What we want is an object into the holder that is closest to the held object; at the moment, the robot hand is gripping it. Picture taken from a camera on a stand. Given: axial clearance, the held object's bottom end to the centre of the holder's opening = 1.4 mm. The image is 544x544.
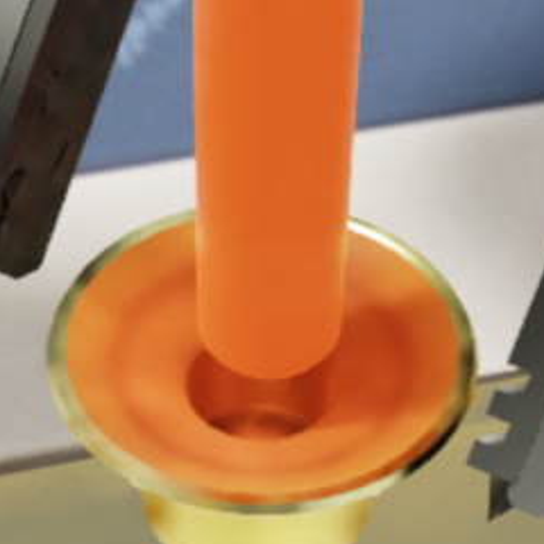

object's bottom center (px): (269, 328)
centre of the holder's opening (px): (261, 342)
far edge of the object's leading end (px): (271, 274)
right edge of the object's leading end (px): (341, 330)
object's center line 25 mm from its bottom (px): (275, 104)
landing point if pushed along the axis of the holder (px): (268, 340)
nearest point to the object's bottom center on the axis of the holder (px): (261, 330)
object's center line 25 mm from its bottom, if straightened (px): (278, 82)
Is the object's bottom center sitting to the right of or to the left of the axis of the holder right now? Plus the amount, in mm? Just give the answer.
right, 1 mm
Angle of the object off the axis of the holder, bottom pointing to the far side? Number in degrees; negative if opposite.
5
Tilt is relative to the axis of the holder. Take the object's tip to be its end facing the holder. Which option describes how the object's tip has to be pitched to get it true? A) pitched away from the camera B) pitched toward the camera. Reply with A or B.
B
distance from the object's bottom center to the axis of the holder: 1 mm
